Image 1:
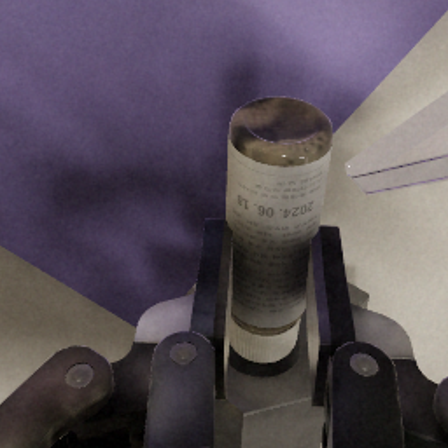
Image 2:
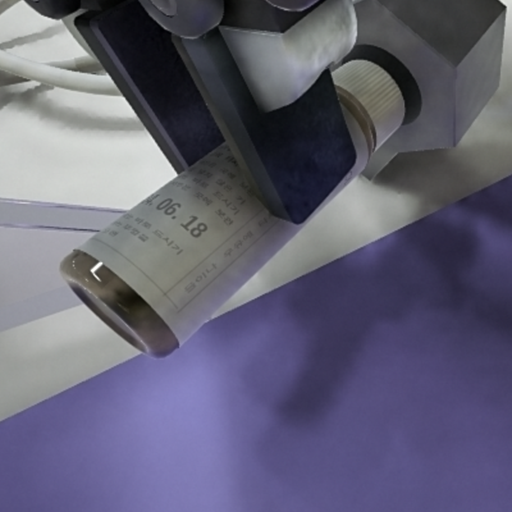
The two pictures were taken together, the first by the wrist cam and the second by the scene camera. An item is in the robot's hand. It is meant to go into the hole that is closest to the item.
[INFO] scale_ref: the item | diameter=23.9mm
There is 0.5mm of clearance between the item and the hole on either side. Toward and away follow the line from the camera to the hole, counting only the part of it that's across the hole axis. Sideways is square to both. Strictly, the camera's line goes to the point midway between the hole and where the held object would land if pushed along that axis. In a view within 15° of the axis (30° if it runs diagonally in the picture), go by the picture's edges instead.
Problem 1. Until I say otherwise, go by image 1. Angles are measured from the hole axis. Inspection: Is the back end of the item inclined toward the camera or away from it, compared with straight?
The back end is inclined 7° toward the camera.
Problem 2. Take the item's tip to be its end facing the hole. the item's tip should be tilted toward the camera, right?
yes
